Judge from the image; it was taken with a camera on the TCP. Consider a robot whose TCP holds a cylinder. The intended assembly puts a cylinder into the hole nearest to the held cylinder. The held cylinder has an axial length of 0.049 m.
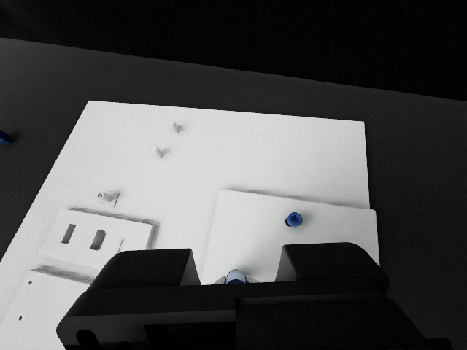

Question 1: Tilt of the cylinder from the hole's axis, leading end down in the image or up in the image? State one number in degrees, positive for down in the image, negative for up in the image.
-2
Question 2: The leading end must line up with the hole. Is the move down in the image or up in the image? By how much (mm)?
0.1 mm down
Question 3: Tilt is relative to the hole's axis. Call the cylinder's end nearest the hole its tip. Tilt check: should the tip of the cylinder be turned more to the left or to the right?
right
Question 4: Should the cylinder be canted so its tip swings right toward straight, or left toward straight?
Right
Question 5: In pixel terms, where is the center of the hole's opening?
[235, 279]
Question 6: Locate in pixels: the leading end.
[235, 279]
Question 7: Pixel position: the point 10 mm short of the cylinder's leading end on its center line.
[236, 281]
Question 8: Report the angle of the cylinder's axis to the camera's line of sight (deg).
9
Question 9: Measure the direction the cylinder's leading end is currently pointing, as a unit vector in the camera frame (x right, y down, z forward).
[0.01, 0.33, 0.94]
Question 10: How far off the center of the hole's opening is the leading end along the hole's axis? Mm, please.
Hard to tell when looking along the axis: roughly 0 to 12 mm. A look from the side would settle it.
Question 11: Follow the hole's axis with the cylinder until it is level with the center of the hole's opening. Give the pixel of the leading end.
[236, 279]
